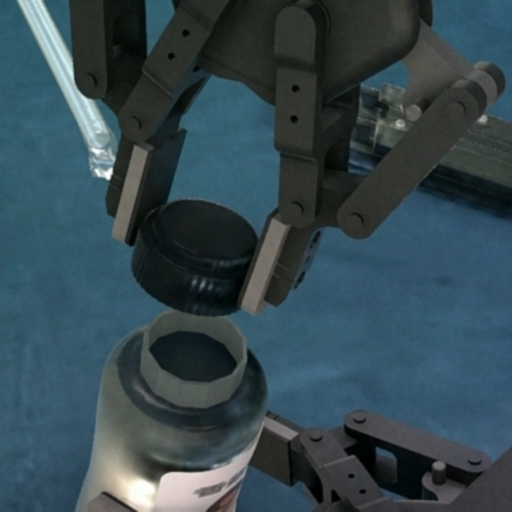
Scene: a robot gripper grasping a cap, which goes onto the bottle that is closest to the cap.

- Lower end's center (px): (192, 276)
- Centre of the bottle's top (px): (195, 344)
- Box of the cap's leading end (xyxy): [129, 238, 253, 317]
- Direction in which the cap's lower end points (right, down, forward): [-0.27, 0.79, 0.55]
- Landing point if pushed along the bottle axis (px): (180, 331)

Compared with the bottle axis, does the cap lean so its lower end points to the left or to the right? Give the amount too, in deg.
Left, 4 degrees

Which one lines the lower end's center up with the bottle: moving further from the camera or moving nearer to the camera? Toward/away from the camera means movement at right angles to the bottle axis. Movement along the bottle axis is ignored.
Nearer

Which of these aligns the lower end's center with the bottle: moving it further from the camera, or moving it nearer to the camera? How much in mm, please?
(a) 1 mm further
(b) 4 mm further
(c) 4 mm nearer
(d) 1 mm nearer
c

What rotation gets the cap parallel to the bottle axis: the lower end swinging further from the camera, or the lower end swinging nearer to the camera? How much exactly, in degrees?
Further, 11 degrees
